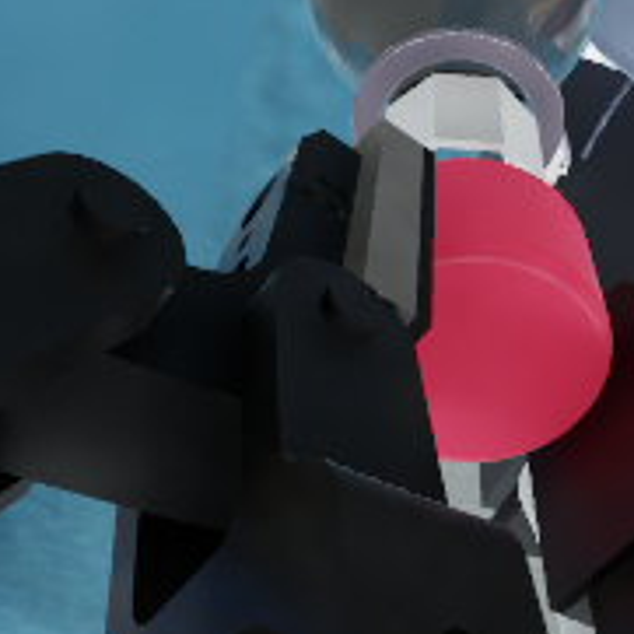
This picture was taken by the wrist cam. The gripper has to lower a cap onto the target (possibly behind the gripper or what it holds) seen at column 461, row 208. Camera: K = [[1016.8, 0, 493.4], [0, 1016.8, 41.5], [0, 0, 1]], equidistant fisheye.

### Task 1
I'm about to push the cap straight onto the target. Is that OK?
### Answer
No. Swing the cap's rear end 10 degrees away from the camera, pivoting on its leading end. Shift the cap 6.0 mm away from the camera. Then push it straight on.
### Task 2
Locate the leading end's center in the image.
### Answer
(466, 268)
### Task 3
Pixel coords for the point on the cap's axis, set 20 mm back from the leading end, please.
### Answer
(473, 365)
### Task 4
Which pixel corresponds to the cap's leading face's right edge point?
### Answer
(588, 261)
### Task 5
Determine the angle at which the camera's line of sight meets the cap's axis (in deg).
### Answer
31 degrees
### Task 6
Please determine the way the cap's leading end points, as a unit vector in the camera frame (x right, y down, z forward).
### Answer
[-0.06, -0.32, 0.95]
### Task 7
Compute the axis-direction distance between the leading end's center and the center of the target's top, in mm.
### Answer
19.9 mm
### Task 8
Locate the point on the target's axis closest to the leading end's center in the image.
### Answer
(464, 303)
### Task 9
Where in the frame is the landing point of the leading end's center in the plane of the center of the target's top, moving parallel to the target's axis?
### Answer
(462, 173)
